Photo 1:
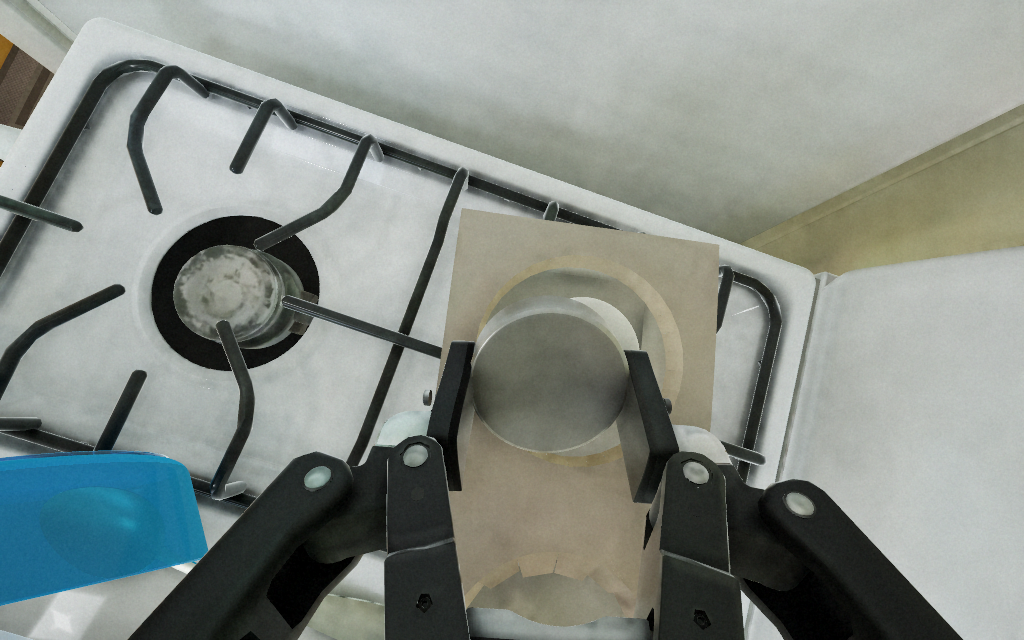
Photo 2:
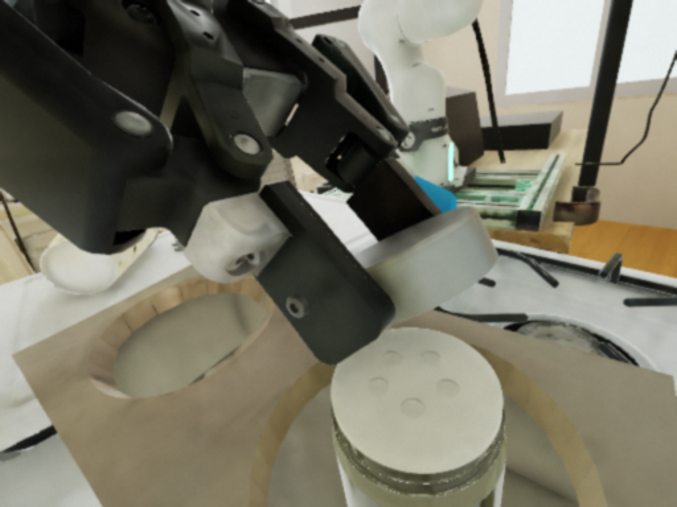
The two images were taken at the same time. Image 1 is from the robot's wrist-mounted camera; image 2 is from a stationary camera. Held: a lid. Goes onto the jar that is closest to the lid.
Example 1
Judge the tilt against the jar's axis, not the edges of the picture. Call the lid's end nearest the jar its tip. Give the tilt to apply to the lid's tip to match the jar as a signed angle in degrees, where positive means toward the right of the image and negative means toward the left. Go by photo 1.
-6°
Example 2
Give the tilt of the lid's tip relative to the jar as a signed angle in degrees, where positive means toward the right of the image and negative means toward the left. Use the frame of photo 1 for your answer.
+6°
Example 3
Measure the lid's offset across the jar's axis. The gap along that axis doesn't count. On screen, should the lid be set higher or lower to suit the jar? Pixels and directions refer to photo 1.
higher
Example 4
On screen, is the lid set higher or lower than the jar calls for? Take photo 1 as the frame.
lower
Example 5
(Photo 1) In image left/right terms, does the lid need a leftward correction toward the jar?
No
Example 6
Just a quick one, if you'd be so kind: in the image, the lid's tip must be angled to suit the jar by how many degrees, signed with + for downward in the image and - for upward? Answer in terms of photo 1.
+27°
